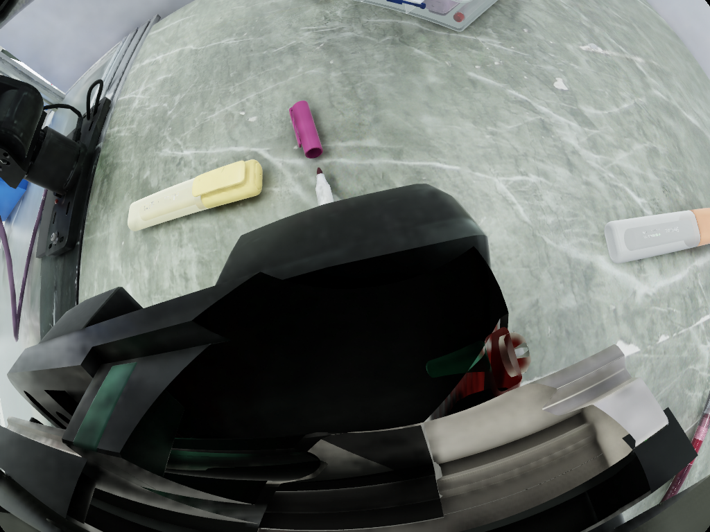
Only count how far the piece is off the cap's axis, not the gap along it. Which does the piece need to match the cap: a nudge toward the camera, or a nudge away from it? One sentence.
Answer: It needs a nudge away from the camera.
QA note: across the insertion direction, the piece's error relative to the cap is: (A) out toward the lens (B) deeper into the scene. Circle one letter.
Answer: A
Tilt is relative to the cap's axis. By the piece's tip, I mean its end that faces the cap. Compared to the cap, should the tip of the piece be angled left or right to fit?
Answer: Left.
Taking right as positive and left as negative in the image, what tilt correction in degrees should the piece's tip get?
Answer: -4°
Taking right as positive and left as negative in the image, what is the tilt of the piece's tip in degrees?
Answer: 4°
